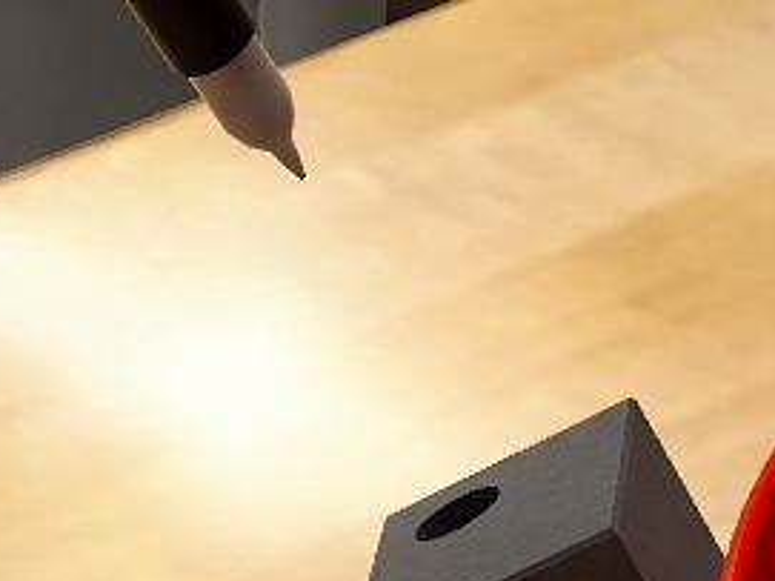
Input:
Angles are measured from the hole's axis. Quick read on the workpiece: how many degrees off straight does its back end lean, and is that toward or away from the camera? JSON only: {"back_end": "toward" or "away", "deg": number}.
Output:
{"back_end": "toward", "deg": 22}
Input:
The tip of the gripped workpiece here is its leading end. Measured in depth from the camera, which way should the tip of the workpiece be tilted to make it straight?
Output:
Toward the camera
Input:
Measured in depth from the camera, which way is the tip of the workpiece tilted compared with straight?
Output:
Away from the camera
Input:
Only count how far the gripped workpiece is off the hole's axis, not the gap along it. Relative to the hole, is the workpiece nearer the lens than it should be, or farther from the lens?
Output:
Nearer
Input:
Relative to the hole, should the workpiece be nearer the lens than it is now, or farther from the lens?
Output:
Farther
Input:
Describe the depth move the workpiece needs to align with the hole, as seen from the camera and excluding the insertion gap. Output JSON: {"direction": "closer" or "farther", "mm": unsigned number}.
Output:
{"direction": "farther", "mm": 5}
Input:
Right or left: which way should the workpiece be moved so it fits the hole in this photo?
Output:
left
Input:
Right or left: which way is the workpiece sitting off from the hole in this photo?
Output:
right
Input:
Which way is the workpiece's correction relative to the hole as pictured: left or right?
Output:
Left
